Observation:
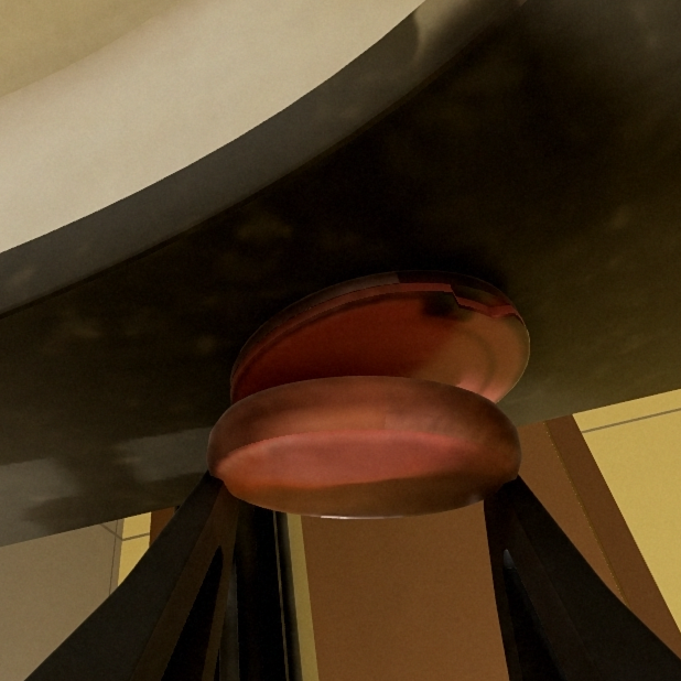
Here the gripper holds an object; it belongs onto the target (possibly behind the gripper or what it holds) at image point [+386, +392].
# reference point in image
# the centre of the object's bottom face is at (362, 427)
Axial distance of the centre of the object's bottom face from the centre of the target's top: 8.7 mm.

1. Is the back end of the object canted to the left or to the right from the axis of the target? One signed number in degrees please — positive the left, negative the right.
11.7
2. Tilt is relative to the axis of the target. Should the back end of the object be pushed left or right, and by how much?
Right, 11.7°
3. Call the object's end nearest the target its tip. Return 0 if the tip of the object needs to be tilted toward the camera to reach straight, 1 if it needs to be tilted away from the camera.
1
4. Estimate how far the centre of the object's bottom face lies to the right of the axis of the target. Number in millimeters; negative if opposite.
-6.5
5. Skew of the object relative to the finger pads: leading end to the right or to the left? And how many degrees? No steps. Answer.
0.1 degrees left
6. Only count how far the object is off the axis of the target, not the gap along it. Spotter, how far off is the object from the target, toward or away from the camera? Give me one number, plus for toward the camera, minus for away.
+5.3 mm
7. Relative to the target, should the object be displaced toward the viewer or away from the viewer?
Away from the viewer
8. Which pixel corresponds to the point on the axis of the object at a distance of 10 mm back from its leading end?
(362, 481)
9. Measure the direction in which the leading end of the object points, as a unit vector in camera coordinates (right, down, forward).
[0.01, -0.77, 0.64]
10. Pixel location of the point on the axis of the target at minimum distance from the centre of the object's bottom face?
(396, 431)
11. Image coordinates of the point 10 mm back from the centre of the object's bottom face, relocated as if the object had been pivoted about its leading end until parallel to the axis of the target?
(372, 478)
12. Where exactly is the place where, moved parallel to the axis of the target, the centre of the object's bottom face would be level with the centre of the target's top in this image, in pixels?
(353, 387)
